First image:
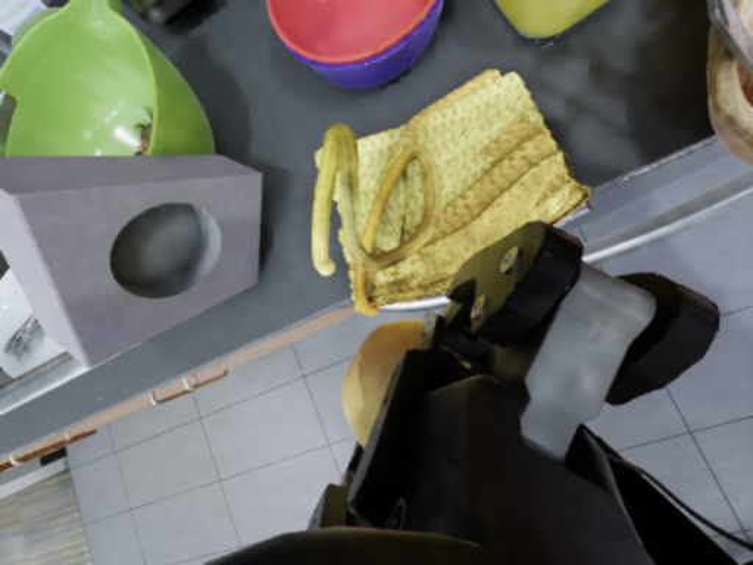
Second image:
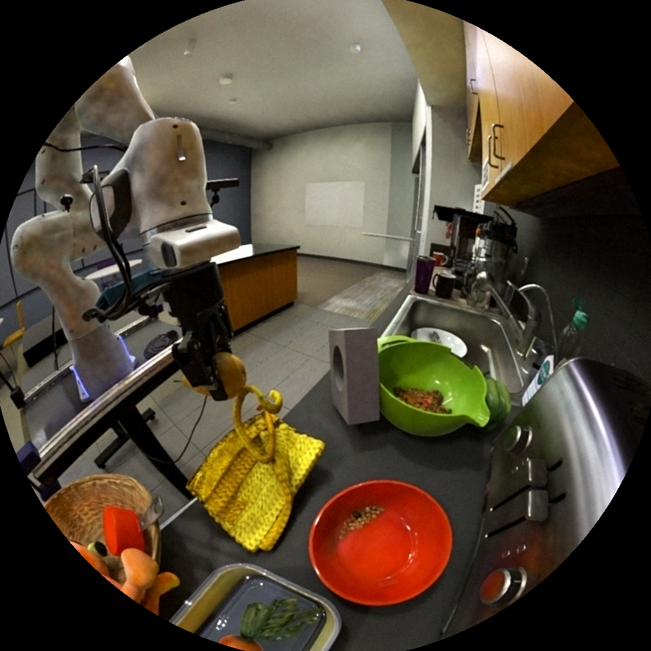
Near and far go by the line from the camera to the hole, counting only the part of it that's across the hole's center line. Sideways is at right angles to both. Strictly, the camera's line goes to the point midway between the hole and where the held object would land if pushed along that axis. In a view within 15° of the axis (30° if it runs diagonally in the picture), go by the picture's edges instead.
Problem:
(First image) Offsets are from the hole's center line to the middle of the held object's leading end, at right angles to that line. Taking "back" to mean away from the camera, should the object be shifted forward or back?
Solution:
back
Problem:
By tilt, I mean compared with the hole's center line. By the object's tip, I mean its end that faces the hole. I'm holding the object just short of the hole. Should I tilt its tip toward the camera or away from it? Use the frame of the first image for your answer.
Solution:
Away from the camera.
